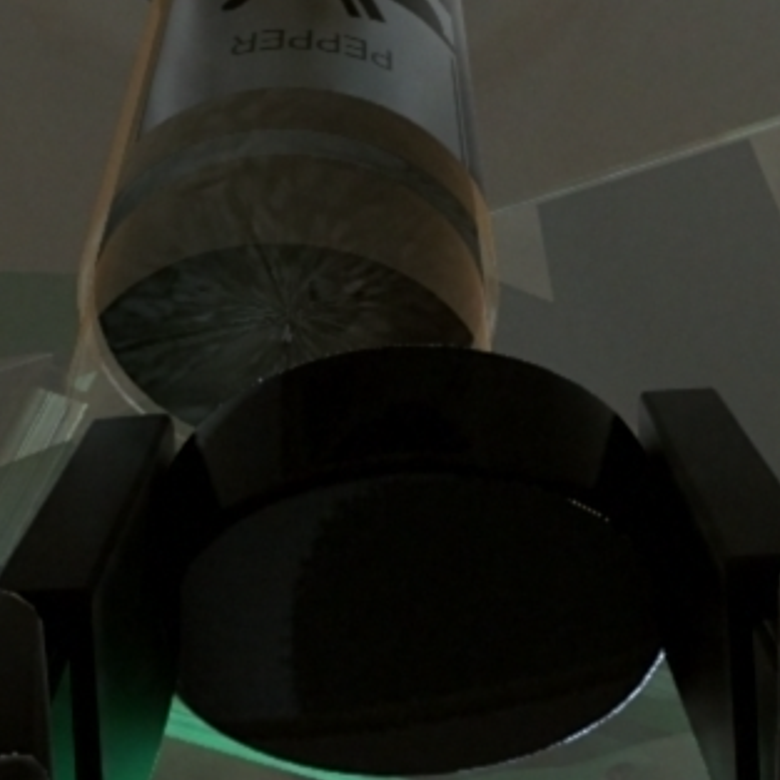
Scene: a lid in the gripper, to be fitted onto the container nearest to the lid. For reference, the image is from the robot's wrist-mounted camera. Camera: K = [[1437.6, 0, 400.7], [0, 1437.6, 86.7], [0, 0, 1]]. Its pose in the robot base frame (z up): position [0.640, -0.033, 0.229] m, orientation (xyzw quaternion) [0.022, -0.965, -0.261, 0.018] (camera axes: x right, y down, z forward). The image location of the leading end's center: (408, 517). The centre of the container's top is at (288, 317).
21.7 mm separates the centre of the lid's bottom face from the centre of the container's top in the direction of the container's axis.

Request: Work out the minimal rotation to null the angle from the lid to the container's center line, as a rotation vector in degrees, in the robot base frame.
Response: [5, 1, 0]

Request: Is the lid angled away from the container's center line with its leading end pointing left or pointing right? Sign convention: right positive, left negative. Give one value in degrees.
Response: -1.0

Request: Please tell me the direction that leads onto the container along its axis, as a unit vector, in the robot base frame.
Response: [0.00, 0.00, -1.00]

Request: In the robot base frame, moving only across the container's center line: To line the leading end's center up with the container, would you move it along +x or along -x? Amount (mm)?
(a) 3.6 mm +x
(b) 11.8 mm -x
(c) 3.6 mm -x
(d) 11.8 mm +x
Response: d

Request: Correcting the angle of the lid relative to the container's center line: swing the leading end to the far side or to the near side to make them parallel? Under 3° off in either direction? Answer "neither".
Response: far side

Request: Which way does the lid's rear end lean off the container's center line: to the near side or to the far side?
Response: far side

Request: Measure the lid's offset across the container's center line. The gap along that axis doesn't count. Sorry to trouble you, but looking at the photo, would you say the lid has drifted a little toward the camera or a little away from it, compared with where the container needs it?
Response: away

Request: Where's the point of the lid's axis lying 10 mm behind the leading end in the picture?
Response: (413, 614)

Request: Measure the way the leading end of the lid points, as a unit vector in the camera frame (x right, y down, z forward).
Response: [-0.04, -0.58, 0.81]

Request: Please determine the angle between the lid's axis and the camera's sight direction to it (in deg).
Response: 52.2°

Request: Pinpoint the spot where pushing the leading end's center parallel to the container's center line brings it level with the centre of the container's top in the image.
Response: (402, 357)
